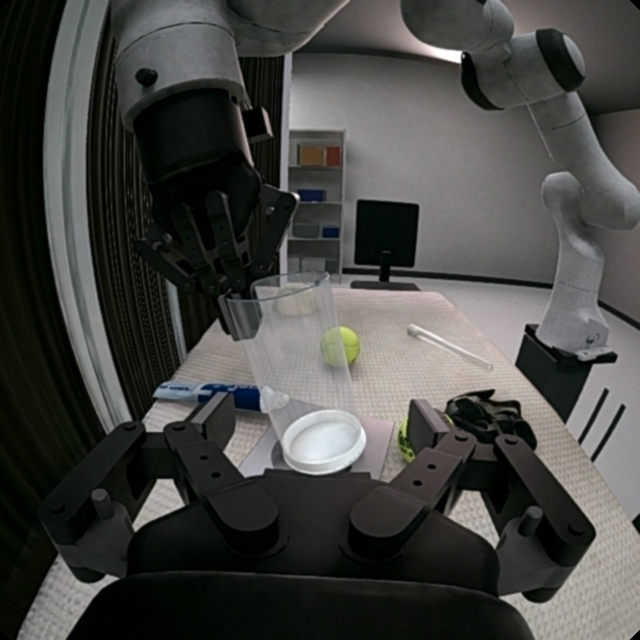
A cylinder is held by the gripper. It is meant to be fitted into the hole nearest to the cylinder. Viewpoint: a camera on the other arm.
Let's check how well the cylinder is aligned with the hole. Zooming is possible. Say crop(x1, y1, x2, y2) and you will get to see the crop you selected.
crop(180, 220, 470, 510)
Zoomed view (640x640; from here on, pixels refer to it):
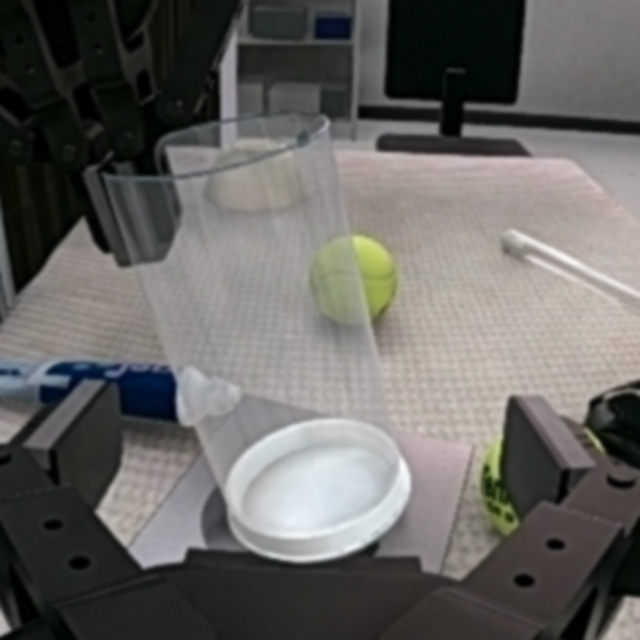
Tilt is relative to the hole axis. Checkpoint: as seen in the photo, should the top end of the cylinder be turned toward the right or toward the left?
right
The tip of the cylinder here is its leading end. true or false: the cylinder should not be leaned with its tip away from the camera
false
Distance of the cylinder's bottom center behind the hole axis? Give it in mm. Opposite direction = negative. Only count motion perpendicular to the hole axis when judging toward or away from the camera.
-1.2
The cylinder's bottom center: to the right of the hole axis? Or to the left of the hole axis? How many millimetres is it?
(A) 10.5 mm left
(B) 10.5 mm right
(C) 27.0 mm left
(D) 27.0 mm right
B
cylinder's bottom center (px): (318, 496)
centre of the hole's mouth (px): (292, 518)
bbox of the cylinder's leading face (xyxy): [228, 438, 411, 565]
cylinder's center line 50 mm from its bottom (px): (290, 401)
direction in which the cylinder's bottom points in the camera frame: [0.22, 0.92, 0.33]
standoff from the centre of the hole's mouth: 16.0 mm
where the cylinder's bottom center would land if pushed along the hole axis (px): (317, 521)
